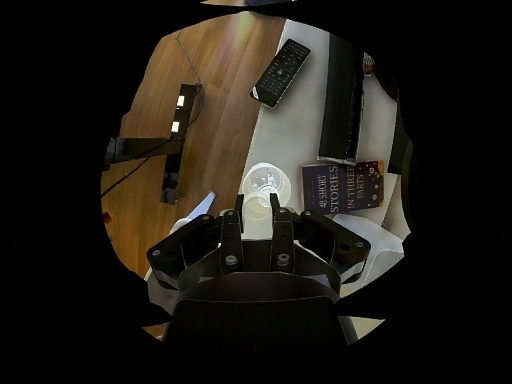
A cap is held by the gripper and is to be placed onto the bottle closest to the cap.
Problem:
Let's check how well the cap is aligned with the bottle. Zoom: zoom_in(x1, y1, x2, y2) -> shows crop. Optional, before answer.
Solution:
zoom_in(220, 150, 320, 250)
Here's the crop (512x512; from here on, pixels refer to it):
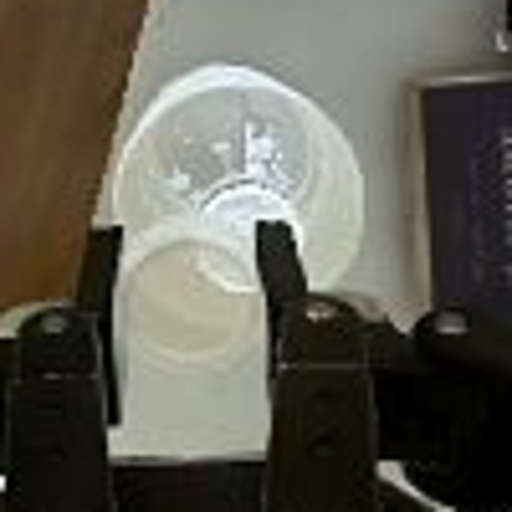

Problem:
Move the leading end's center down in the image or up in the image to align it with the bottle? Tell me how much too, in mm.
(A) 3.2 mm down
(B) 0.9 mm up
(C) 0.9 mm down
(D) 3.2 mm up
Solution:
D

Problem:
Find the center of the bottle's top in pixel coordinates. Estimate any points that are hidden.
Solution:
(249, 243)

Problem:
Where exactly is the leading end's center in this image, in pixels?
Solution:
(190, 285)

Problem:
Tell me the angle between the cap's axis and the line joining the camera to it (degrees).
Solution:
19°

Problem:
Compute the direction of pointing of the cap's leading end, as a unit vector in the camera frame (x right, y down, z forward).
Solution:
[0.00, -0.26, 0.97]

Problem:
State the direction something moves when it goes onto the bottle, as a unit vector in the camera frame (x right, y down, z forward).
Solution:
[0.01, -0.19, 0.98]

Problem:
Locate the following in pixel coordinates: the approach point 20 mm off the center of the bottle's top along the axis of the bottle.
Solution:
(255, 266)

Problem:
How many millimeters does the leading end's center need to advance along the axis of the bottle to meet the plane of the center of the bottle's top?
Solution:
Unclear when looking along the axis: roughly 11 to 32 mm. A side view would help.

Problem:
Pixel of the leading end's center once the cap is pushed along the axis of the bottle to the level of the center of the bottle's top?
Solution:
(190, 258)
